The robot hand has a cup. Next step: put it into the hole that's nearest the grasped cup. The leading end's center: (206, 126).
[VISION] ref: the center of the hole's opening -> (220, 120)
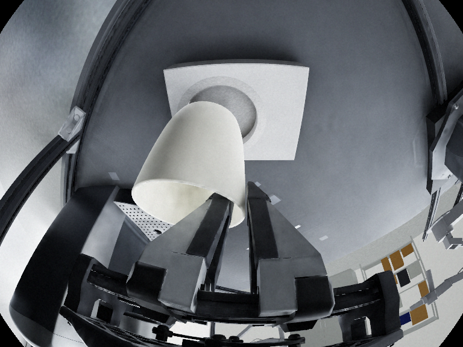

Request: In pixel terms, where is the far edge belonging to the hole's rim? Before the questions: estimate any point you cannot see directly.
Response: (213, 149)

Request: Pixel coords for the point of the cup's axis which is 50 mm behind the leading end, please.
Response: (196, 168)

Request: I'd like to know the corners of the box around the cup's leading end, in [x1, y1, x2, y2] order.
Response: [176, 100, 238, 147]

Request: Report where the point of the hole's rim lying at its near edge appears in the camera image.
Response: (229, 86)

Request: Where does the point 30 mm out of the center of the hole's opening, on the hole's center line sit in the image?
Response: (218, 135)

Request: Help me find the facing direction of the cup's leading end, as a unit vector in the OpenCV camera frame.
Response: [0.08, -0.82, 0.57]

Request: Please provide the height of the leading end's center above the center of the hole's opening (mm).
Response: 6.7 mm

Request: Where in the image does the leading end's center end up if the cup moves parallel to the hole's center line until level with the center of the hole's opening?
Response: (207, 123)

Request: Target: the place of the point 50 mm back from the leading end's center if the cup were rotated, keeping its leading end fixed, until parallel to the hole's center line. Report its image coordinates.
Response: (198, 157)

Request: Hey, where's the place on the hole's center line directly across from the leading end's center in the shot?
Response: (220, 123)

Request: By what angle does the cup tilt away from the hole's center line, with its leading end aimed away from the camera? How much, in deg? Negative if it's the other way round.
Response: -13.8

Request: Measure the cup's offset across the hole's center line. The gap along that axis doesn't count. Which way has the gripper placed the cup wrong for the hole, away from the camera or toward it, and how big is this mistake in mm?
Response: Away from the camera, 6.1 mm.

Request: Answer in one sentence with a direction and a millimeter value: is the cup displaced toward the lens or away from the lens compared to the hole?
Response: It is displaced 6.1 mm away from the lens.

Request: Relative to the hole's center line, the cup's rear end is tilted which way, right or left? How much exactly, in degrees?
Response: Left, 0.5°

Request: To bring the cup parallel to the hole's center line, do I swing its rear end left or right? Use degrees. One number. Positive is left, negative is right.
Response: -0.5
